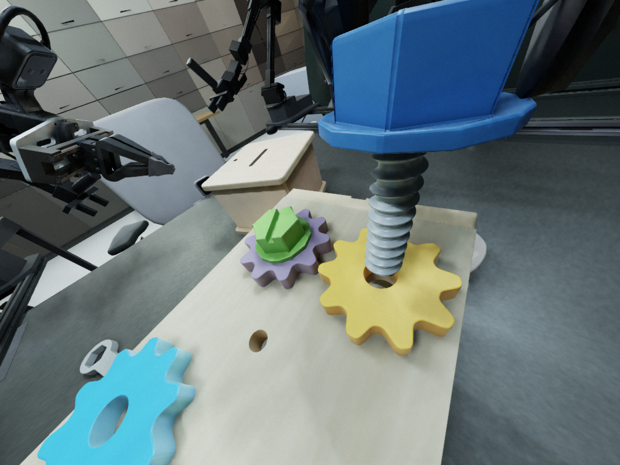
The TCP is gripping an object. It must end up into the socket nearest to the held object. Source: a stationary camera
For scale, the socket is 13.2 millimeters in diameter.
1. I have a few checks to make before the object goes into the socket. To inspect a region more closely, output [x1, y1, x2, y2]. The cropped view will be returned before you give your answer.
[200, 130, 450, 380]
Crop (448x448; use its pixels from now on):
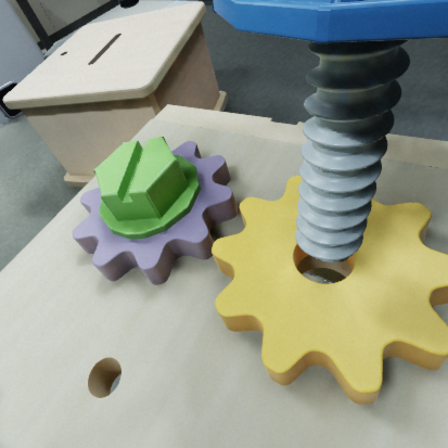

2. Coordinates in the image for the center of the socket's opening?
(323, 256)

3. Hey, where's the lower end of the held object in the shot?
(325, 242)

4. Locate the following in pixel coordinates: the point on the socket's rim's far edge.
(322, 232)

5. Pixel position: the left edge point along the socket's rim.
(292, 255)

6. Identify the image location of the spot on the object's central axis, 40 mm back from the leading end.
(358, 24)

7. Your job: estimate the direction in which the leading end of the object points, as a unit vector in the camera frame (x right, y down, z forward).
[0.14, 0.76, 0.64]

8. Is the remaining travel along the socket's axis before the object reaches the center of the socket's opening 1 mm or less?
no

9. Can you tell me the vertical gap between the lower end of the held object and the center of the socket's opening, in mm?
13 mm

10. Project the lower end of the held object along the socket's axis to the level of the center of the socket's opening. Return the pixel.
(326, 275)

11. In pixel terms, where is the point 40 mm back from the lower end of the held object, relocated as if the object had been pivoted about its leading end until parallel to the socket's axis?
(319, 44)

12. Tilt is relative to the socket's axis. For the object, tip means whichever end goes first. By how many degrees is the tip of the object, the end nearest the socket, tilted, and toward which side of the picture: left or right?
6° to the left

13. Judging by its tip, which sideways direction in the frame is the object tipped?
Left

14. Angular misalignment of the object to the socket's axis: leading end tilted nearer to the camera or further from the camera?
nearer

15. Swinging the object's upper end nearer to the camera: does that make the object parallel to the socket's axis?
yes

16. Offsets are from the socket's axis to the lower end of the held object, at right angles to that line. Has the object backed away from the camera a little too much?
No

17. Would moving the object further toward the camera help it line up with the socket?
No

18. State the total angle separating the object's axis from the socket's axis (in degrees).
9°
